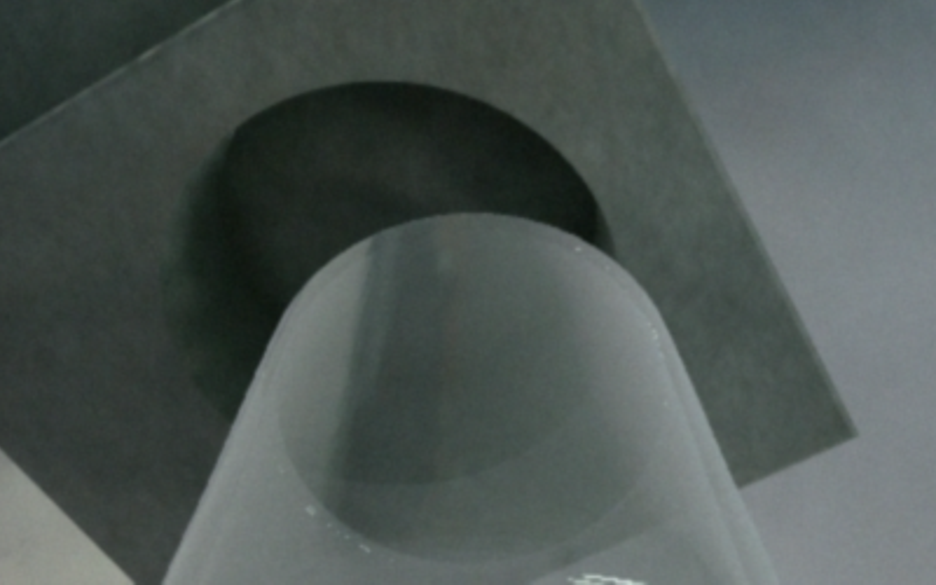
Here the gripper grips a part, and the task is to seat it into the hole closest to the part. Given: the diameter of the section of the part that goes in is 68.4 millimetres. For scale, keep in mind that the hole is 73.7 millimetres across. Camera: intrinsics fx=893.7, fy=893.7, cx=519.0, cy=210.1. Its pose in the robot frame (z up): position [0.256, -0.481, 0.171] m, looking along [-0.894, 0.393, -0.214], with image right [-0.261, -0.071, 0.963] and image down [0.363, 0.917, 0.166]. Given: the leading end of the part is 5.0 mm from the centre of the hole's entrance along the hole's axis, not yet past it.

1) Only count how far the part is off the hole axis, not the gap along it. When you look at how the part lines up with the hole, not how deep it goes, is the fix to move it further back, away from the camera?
No
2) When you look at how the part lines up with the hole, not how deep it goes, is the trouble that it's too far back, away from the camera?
Yes
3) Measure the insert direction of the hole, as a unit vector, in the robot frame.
[-0.96, 0.00, -0.29]
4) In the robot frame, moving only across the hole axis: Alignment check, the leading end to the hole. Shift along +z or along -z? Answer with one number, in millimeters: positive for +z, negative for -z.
-13.2
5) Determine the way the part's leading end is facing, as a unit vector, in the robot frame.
[-0.95, 0.06, -0.31]
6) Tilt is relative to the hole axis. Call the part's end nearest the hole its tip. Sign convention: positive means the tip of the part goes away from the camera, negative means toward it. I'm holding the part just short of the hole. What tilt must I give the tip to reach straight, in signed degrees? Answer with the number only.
-3
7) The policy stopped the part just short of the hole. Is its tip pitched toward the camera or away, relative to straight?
Its tip is pitched away from the camera.
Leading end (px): [473, 406]
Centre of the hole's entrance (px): [392, 303]
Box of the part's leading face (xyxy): [262, 213, 679, 571]
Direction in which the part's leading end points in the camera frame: [-0.05, -0.35, 0.94]
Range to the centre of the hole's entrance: 14.7 cm
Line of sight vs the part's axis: 33 deg
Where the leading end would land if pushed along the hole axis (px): [473, 389]
